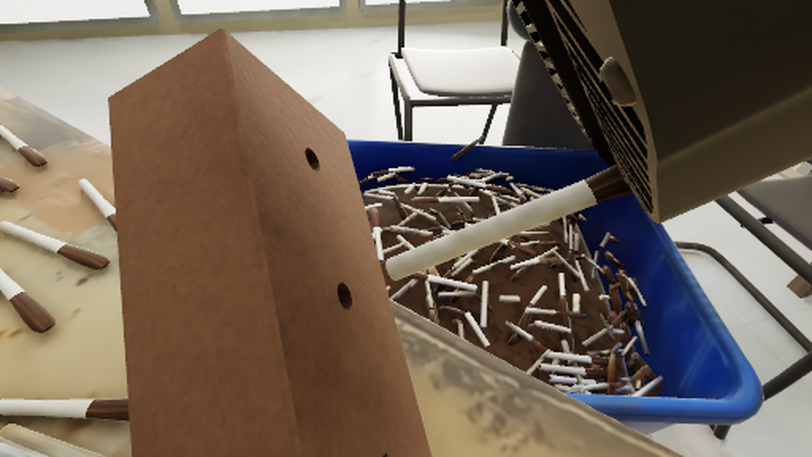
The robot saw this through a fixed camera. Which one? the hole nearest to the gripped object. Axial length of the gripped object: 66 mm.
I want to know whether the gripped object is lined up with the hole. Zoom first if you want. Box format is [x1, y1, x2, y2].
[290, 80, 620, 410]
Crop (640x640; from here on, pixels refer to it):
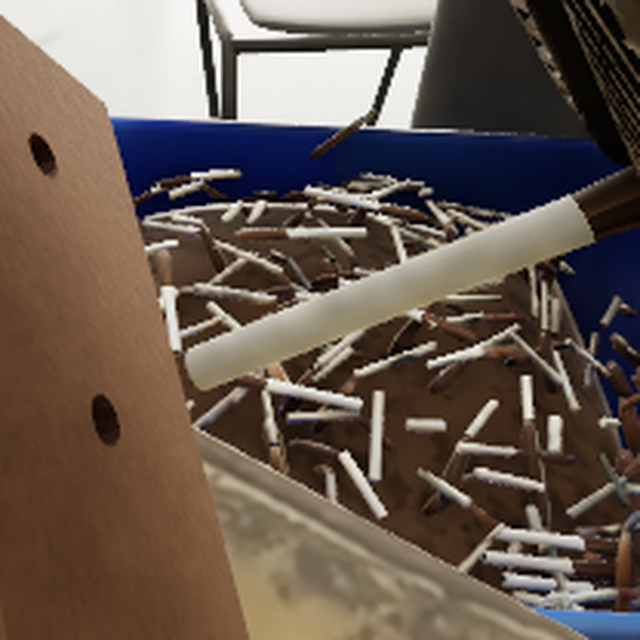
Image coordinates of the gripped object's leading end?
[195, 370]
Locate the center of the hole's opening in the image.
[106, 420]
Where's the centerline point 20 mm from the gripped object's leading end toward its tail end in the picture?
[373, 299]
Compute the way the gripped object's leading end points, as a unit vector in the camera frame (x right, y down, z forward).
[-0.88, 0.37, 0.28]
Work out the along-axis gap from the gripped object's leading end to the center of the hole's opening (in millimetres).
12.3
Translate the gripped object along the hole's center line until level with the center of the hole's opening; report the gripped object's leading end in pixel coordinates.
[94, 406]
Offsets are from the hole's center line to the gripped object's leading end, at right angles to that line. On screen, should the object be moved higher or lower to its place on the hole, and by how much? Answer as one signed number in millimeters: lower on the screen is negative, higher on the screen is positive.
-1.8 mm
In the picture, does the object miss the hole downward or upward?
It misses upward in the picture.
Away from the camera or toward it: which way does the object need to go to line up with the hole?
away
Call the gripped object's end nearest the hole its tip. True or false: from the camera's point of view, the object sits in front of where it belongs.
True
